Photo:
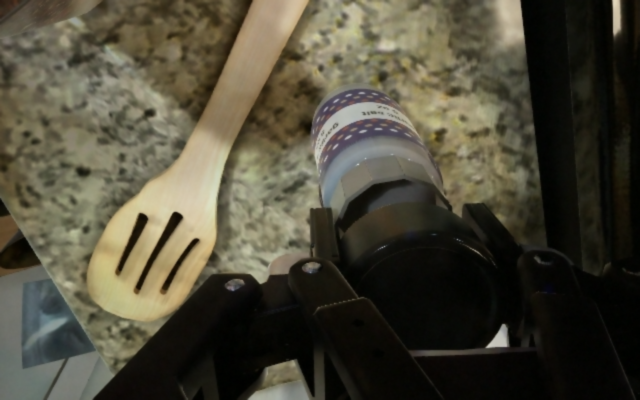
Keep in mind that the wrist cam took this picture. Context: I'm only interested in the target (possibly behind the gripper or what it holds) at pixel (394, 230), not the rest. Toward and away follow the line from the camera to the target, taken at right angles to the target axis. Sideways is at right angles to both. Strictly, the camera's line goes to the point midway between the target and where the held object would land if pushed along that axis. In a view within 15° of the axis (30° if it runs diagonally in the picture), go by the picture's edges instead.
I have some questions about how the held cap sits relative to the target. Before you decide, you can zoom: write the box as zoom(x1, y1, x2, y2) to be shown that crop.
zoom(290, 140, 510, 360)
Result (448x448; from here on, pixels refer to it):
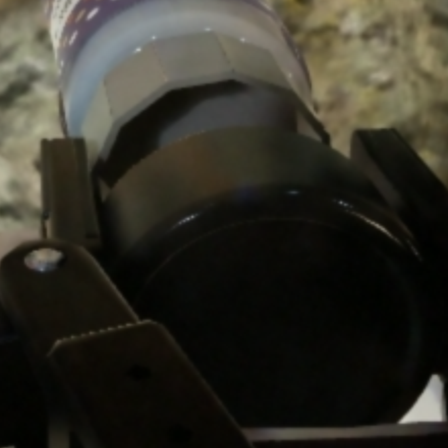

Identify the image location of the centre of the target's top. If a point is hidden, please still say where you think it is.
(212,185)

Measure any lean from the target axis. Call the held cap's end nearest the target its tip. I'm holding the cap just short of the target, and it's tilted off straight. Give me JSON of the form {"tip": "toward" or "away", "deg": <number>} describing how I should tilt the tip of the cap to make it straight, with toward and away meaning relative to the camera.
{"tip": "toward", "deg": 3}

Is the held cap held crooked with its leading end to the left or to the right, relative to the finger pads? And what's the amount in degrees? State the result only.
0°

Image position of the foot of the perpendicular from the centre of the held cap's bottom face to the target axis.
(234,243)

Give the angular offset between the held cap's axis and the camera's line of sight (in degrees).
33°

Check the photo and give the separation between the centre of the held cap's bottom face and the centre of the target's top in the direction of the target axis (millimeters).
17.2 mm

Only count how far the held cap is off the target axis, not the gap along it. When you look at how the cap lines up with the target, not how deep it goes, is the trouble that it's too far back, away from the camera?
Yes

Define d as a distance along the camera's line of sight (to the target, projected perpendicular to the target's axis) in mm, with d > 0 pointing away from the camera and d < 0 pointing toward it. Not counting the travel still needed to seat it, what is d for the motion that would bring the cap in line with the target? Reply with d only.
-3.3

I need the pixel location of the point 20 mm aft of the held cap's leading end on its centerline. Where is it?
(267,342)

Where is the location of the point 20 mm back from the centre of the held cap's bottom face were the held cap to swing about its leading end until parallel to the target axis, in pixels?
(268,349)

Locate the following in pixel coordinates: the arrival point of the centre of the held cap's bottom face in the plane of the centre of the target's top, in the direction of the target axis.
(214,202)

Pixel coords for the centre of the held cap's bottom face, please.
(236,262)
